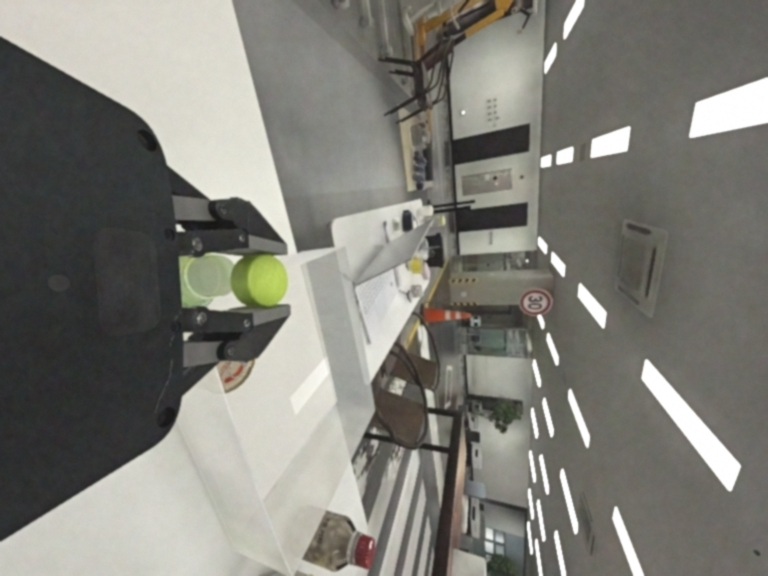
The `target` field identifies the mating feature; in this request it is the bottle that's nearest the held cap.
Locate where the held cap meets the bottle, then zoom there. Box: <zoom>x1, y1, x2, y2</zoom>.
<zoom>180, 220, 300, 340</zoom>
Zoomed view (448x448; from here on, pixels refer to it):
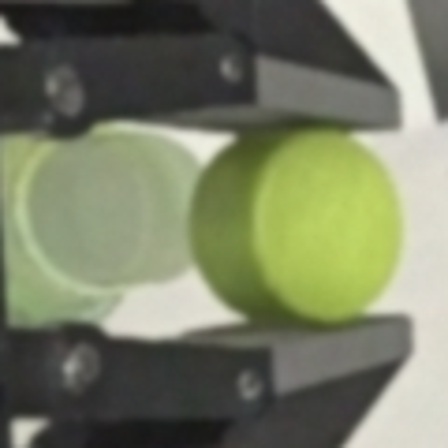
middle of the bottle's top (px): (150, 207)
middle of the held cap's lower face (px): (277, 227)
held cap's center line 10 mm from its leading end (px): (325, 226)
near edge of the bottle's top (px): (73, 210)
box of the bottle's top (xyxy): [73, 130, 217, 284]
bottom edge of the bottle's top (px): (157, 285)
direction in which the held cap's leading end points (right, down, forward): [-0.91, 0.02, 0.40]
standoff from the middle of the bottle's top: 29 mm
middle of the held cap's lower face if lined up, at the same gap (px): (285, 199)
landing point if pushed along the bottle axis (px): (141, 234)
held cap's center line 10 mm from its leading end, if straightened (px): (328, 225)

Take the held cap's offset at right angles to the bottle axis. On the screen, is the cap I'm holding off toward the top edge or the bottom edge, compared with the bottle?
bottom

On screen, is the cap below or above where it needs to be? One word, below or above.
below

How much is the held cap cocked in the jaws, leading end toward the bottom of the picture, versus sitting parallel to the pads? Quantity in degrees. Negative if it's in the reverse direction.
-0.4

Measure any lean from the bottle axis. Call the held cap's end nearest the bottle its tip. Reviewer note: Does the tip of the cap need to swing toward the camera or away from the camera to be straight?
The tip needs to swing 3.0° toward the camera.

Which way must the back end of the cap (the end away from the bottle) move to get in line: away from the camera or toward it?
Away from the camera

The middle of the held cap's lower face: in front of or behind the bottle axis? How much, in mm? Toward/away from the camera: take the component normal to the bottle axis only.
in front, 2 mm
